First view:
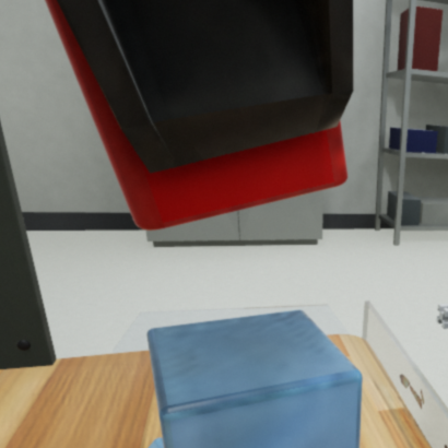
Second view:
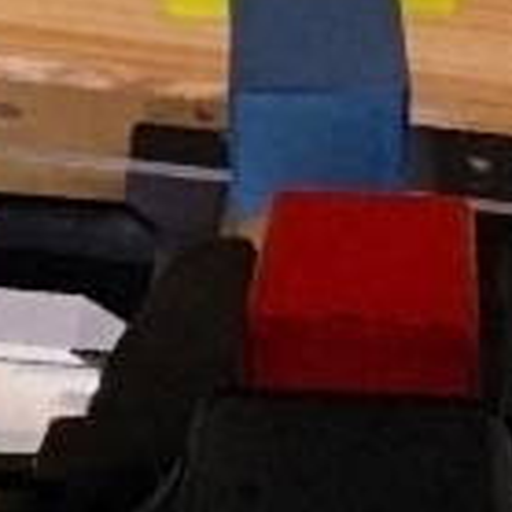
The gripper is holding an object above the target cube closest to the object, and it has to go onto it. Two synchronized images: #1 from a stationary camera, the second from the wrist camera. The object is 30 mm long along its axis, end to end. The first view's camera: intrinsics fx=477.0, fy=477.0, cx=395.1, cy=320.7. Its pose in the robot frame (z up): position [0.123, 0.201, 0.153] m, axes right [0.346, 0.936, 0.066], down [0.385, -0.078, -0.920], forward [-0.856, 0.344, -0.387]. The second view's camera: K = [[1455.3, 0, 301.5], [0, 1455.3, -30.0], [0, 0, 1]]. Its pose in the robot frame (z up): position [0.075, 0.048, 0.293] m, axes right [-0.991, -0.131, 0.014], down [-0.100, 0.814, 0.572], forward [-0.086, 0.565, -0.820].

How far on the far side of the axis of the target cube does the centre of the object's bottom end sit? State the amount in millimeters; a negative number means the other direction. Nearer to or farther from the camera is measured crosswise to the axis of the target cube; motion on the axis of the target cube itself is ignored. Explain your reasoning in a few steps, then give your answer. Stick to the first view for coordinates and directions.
The first view: leading end at [231, 182], target cube at [248, 347]
The second view: leading end at [369, 274], target cube at [319, 156]
Let g be the gap along the axis, d the offset away from the first view's camera, and s the offset to the right in the first view
s ≈ -0.9 mm
In the first view it looks 25.7 mm out along the axis: 0.9 g + 0.44 d = 25.7
In the second view it looks 6.6 mm across the axis (right is positive): 0.98 d - 0.21 s = 6.6
Solving: g = 25.4 mm, d = 6.5 mm
Answer: 6.5
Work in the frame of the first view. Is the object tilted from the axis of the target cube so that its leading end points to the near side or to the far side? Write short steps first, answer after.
If it were straight, the object would be seen about 83° from end-on
It's seen about 75° from end-on
Its tail end leans 83 - 75 = 8° to the near side, so its leading end points to the far side
Answer: Far side
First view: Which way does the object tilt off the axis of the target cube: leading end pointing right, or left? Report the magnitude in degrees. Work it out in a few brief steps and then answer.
Leading end at [231, 182]
10 mm back along its center line: [213, 113]
If it were straight, that would be at [227, 112]
The difference has a component of 14.2 px left
At about 7.34 px/mm, that's 14.2 / 7.34 = 1.9 mm
Its tail end leans asin(1.9 / 10) = 11° that way, so its leading end points right
Answer: Right, 11 degrees
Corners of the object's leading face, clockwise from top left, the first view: [126, 180], [291, 147], [355, 184], [138, 236]
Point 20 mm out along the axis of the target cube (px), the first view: [241, 226]
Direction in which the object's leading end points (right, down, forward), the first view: [0.08, 0.83, 0.55]
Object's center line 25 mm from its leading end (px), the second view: [362, 384]
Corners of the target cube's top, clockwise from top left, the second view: [225, 89], [413, 85], [407, 219], [232, 223]
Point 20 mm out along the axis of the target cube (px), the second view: [323, 247]
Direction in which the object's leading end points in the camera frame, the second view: [0.08, -0.38, 0.92]
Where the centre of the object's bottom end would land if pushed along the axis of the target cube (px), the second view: [361, 157]
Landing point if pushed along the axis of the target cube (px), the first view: [241, 331]
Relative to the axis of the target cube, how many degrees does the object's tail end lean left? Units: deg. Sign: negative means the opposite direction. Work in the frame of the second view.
5
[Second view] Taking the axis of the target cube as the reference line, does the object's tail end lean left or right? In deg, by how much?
Left, 5 degrees
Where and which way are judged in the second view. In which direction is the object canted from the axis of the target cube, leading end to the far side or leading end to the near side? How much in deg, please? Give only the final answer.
Far side, 13 degrees
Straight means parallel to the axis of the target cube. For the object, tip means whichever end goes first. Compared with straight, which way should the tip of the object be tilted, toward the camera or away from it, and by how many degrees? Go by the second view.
Toward the camera, 13°
